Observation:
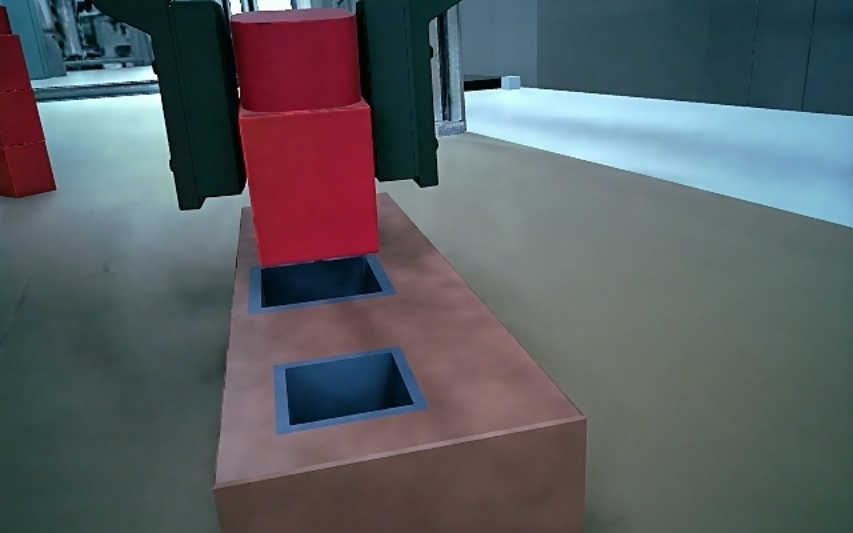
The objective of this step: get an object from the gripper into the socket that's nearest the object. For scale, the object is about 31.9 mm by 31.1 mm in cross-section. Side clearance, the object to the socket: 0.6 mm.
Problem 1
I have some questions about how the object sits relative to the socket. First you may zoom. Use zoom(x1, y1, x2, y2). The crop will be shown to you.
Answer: zoom(100, 0, 570, 470)
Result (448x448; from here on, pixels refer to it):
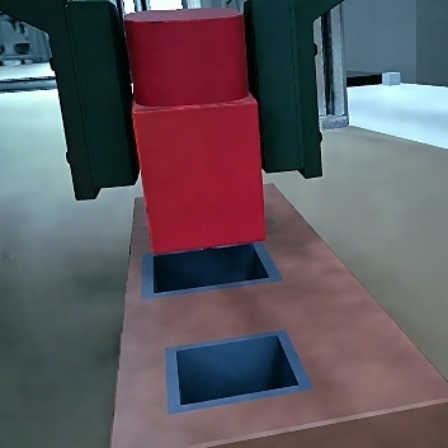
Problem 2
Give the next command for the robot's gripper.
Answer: Swing the object's tail end 8 degrees away from the viewer, pivoting on its lower end. Shift the object 0.7 mm to the left. Then slide it straight in.
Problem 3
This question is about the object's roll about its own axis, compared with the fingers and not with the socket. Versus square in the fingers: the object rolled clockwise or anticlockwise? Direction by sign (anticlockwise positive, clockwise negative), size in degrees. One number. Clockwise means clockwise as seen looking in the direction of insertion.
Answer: 1
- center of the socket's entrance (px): (207, 266)
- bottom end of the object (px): (205, 224)
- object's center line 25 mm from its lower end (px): (196, 142)
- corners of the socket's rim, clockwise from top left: (153, 256), (252, 243), (269, 277), (153, 293)
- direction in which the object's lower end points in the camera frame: [0.02, 0.89, 0.45]
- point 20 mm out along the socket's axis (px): (200, 202)
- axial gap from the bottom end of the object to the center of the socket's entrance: 13.1 mm
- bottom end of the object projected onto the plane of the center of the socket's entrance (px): (210, 266)
